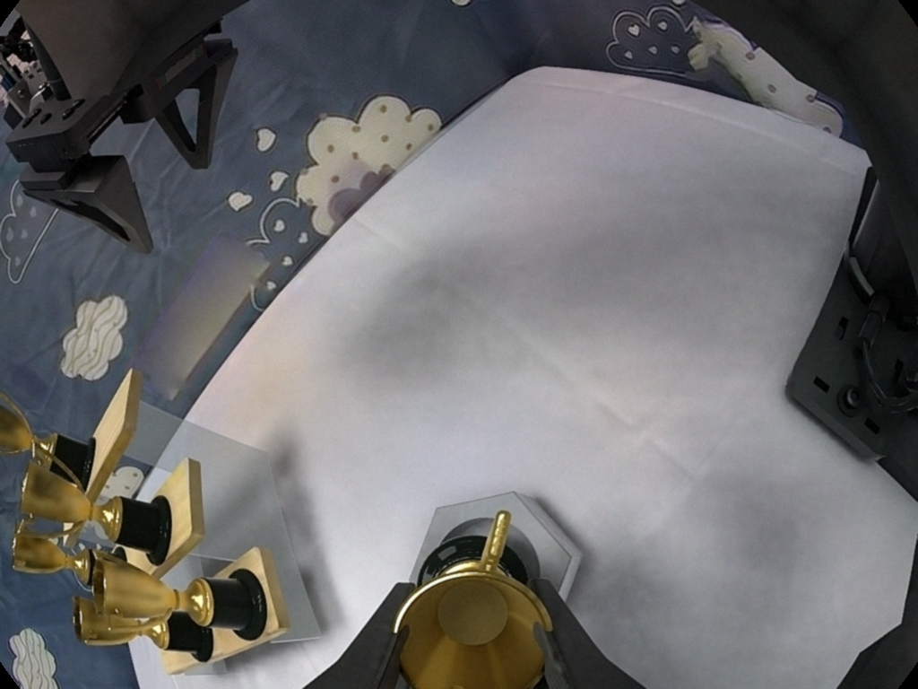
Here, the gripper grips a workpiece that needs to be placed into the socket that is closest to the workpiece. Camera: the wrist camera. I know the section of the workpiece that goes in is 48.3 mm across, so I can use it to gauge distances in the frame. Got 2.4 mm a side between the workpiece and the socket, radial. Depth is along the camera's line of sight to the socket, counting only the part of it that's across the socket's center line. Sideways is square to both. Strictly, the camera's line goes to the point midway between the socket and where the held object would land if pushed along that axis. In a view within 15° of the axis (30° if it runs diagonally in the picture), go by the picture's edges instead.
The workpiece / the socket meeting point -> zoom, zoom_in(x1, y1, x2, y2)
zoom_in(160, 159, 690, 689)
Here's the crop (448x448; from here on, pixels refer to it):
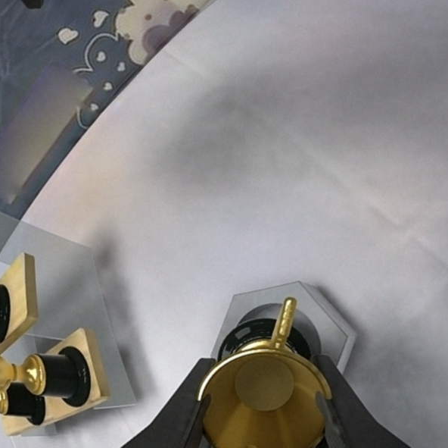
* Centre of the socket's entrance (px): x=273, y=349
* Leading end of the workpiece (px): x=264, y=362
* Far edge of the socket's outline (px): x=231, y=357
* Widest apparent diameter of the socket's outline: 93 px
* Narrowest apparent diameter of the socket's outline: 90 px
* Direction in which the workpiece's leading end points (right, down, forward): [0.04, 0.49, 0.87]
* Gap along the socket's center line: 0.0115 m
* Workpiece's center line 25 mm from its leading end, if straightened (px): x=240, y=367
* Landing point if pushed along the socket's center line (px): x=273, y=360
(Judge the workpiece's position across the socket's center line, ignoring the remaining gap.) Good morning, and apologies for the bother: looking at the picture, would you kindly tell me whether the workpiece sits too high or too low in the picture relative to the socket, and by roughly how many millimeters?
Too low, by 6.1 mm
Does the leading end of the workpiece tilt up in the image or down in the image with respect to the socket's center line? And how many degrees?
6° up
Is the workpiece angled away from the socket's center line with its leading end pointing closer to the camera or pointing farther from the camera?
Farther
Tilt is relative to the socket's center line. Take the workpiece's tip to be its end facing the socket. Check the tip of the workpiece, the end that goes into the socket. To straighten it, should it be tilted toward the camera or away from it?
Toward the camera
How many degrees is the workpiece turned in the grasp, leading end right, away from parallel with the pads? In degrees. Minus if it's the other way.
1
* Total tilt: 25°
